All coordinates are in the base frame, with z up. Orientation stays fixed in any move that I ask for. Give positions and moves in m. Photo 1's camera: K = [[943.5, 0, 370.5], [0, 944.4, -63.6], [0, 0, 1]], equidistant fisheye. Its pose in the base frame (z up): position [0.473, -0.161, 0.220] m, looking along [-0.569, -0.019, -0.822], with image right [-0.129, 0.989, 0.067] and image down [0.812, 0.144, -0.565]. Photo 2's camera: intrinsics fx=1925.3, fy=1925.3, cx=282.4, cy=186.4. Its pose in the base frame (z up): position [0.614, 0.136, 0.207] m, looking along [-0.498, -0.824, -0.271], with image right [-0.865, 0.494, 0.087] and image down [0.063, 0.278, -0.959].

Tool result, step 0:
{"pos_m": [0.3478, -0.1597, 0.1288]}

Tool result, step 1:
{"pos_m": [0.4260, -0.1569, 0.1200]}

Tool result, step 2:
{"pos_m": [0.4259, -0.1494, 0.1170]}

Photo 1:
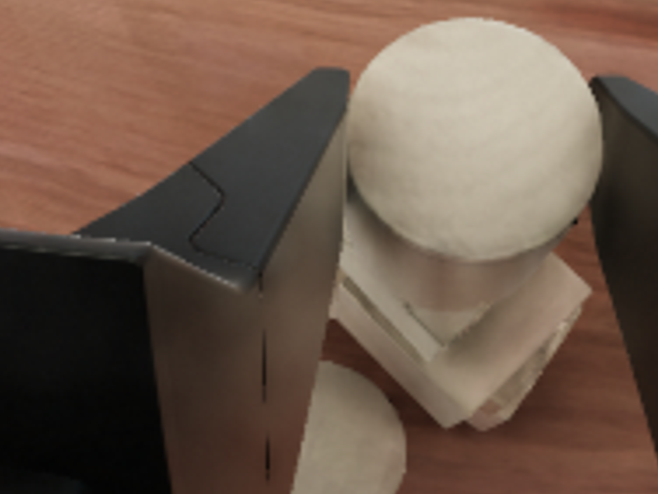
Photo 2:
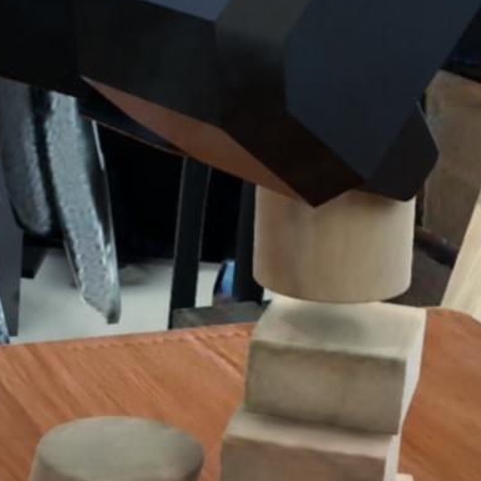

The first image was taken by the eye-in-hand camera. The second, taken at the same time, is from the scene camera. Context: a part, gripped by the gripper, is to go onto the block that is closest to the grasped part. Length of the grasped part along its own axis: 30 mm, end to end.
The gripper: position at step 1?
[0.4260, -0.1569, 0.1200]

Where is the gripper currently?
[0.4259, -0.1494, 0.1170]
